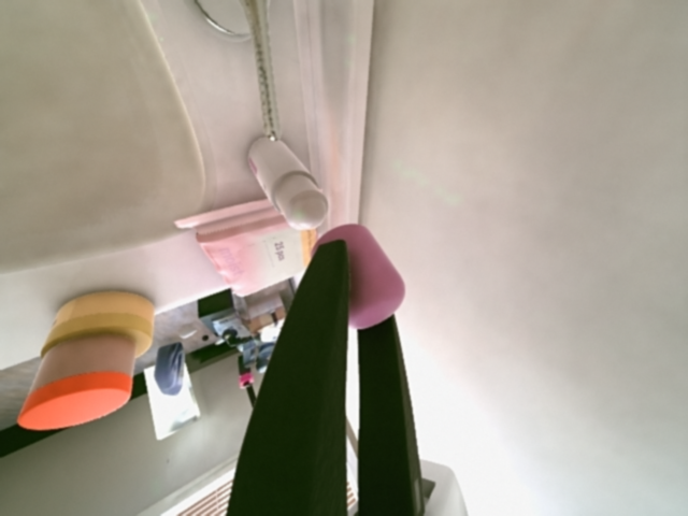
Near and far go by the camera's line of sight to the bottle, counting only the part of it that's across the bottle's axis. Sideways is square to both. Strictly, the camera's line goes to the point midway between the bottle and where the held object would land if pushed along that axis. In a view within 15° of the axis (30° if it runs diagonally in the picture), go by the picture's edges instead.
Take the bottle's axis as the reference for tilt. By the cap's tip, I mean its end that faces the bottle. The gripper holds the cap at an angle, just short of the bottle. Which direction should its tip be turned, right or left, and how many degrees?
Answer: Left, 7 degrees
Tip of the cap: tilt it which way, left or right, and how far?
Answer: 7° to the left
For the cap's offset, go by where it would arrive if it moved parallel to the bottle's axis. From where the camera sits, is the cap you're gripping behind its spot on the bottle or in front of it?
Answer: Behind
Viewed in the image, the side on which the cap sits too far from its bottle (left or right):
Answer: Right
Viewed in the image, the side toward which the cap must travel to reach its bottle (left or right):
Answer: Left
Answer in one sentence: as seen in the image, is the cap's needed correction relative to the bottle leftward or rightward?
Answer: Its needed correction is leftward.
